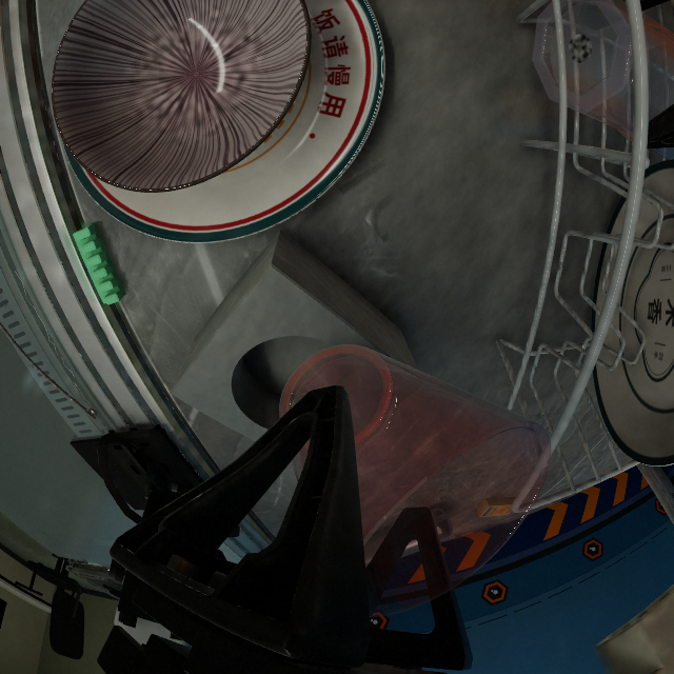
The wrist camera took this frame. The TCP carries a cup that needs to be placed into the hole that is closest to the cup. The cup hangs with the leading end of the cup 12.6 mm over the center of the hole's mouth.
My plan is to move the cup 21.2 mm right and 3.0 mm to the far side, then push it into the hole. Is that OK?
Not yet. That move goes the wrong way. Swing the cup's rear end 18° left and 13° to the far side, pivoting on its leading end. Move the cup 21.2 mm left and 3.0 mm to the far side. Then push it straight in.
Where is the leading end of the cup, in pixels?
[338, 401]
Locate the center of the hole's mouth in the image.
[296, 391]
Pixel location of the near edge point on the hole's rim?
[291, 335]
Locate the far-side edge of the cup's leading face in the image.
[343, 448]
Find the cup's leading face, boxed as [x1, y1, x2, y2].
[278, 343, 390, 451]
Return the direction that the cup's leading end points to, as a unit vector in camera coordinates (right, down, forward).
[-0.39, -0.30, 0.87]
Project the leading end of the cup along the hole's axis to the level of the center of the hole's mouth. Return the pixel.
[336, 385]
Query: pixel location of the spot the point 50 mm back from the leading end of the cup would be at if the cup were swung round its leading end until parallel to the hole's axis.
[349, 487]
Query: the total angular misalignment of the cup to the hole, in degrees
23°
